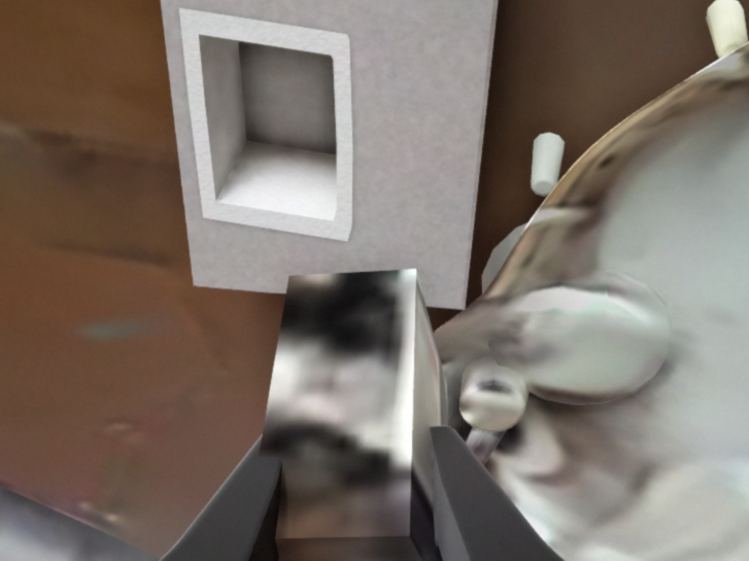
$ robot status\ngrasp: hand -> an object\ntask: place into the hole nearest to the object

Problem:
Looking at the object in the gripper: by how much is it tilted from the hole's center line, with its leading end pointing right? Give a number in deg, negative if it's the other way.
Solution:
-7
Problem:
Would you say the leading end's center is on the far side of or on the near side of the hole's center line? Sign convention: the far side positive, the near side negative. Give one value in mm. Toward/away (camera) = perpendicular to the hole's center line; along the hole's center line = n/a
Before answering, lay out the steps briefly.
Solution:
Leading end at [373, 333], hole at [271, 133]
Gap along the axis ≈ 28.9 mm
Pushed straight in, it lands at [391, 227]
Its miss has a component of 55.7 px to the far side
Scale that way ≈ 5.08 px/mm
Offset = 55.7 / 5.08 = 11.0 mm
Answer: 11.0
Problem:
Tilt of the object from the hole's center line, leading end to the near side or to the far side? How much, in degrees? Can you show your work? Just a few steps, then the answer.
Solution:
Leading end at [373, 333]
30 mm back along its center line: [364, 521]
If it were straight, that would be at [345, 492]
The difference has a component of 26.7 px to the far side
At about 5.46 px/mm, that's 26.7 / 5.46 = 4.9 mm
Its tail end leans asin(4.9 / 30) = 9° that way, so its leading end points to the near side
Answer: Near side, 9°
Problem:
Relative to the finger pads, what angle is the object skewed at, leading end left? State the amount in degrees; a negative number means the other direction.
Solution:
-3
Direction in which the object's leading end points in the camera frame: [0.04, -0.72, 0.69]
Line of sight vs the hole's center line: 29°
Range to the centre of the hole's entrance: 14.8 cm
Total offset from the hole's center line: 26.3 mm
